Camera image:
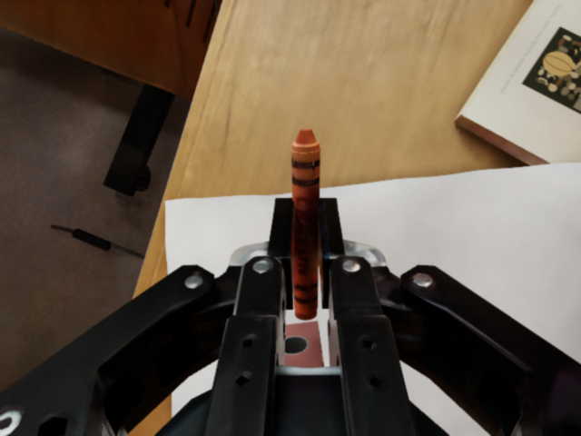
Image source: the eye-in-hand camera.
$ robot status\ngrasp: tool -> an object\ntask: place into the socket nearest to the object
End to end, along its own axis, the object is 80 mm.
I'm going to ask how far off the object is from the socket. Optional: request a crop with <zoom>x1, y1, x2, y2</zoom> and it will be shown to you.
<zoom>260, 240, 400, 380</zoom>
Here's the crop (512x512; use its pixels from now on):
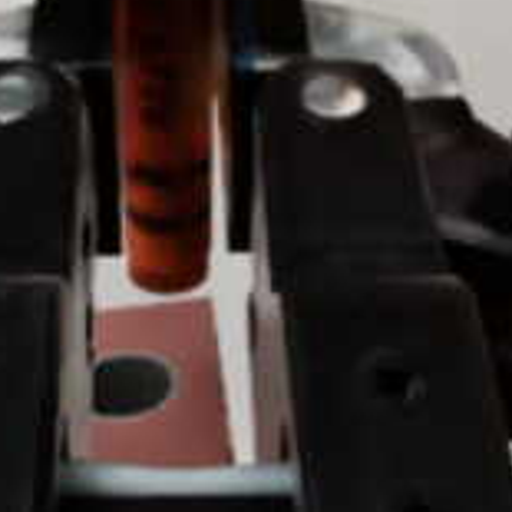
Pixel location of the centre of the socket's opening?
(123, 385)
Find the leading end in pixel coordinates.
(168, 275)
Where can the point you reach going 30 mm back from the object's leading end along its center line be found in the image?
(167, 57)
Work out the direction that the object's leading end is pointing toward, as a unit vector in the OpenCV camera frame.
[0.02, 0.89, 0.45]
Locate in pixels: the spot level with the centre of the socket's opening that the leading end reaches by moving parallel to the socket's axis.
(187, 394)
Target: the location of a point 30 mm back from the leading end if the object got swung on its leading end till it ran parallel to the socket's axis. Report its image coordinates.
(134, 59)
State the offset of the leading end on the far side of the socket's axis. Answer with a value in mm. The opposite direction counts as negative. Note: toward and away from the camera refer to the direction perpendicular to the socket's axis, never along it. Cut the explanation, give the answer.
-3.4
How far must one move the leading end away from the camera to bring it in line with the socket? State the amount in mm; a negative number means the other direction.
3.4
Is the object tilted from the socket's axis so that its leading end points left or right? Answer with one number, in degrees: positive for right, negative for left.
-7
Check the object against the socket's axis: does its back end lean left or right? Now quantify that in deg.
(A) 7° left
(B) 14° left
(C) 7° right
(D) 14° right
C
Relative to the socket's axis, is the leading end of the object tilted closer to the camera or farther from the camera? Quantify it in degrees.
Farther, 1°
